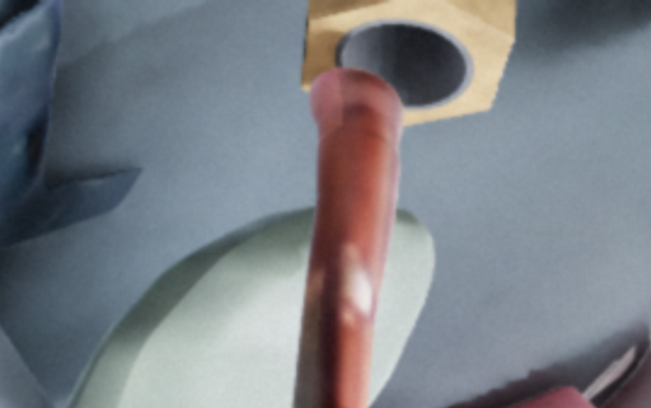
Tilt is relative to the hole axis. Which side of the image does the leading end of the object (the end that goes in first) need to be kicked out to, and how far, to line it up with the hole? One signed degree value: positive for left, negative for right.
-2°
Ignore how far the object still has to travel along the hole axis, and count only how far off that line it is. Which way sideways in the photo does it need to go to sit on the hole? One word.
right
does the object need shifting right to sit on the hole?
yes
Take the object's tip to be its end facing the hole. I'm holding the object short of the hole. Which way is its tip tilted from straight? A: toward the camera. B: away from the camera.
B
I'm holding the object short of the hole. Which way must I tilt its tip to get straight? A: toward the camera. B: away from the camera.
A
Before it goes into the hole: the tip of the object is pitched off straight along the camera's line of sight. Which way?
Away from the lens
